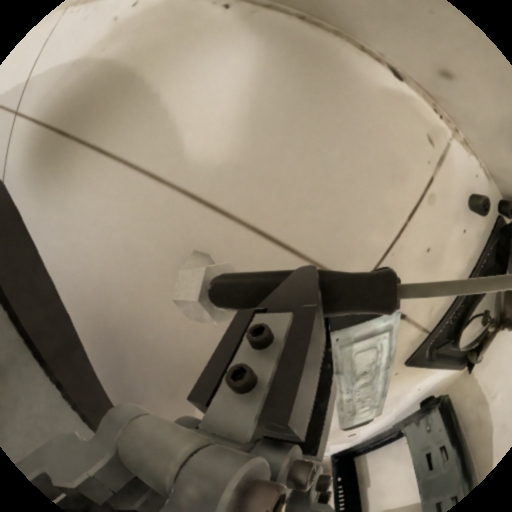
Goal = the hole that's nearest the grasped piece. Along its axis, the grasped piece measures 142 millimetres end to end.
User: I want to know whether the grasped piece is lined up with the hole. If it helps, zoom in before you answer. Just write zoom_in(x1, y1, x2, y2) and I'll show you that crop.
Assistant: zoom_in(120, 150, 350, 380)
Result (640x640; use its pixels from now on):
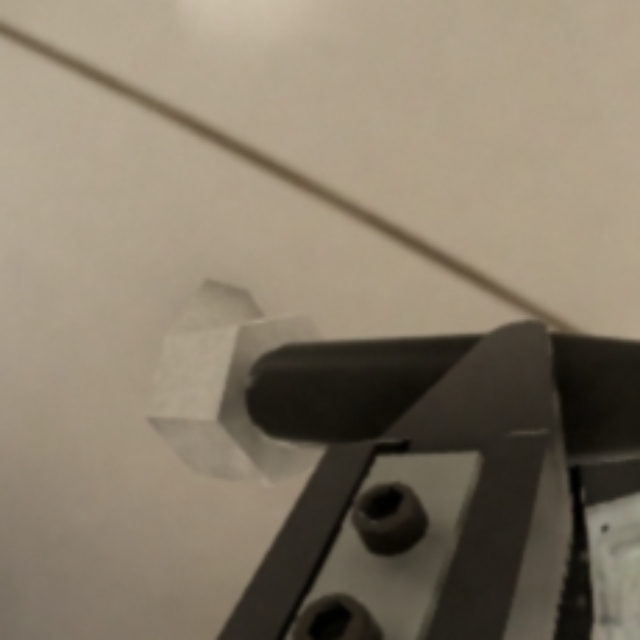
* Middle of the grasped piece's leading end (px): (273, 393)
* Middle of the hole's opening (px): (289, 396)
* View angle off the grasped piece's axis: 45 degrees
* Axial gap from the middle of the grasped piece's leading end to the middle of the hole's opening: 5.8 mm
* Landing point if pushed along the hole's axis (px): (253, 394)
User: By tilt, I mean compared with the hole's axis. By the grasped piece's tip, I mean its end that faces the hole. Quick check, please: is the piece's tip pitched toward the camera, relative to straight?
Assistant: Yes
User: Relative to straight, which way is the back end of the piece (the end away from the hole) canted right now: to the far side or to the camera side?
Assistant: Far side
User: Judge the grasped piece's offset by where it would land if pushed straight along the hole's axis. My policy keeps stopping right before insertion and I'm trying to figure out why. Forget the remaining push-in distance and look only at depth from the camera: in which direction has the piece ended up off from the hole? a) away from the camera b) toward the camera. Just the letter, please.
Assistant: b
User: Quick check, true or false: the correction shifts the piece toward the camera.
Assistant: False
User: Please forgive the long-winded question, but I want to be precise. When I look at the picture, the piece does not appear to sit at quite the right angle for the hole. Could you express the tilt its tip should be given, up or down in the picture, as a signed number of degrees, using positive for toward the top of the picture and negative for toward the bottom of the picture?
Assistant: -3°
